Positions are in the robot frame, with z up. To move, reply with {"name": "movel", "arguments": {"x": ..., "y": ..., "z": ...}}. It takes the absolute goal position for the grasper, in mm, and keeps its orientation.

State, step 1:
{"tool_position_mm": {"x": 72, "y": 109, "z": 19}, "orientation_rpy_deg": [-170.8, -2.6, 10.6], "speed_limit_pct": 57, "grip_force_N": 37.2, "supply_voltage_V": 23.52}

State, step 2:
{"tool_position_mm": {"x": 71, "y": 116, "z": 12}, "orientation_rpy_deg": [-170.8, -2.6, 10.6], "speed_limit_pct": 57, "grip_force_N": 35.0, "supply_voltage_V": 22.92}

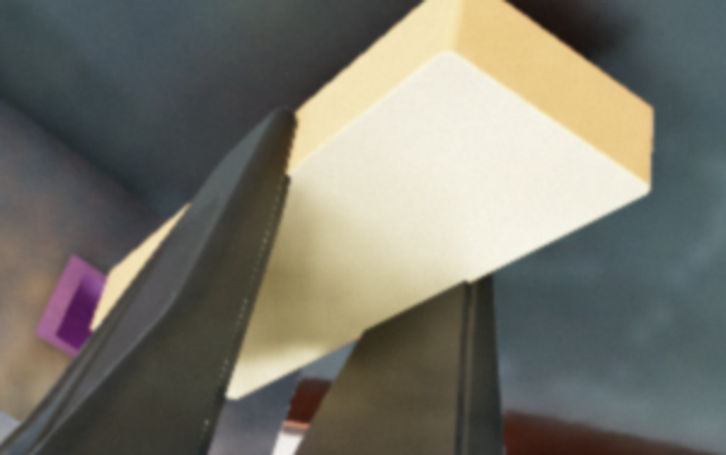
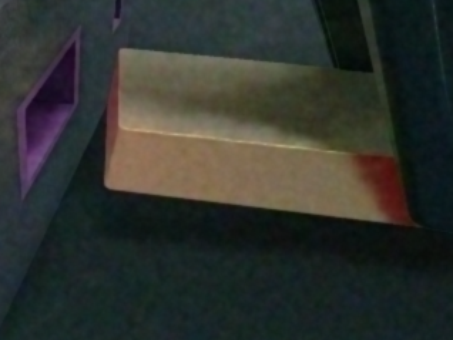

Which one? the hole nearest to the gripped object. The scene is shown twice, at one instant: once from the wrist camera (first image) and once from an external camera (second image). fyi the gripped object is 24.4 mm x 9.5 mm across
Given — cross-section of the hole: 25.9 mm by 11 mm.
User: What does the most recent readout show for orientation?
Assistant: [-170.8, -2.6, 10.6]
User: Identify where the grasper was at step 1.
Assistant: {"x": 72, "y": 109, "z": 19}
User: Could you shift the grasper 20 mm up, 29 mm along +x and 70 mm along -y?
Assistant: {"name": "movel", "arguments": {"x": 100, "y": 46, "z": 32}}
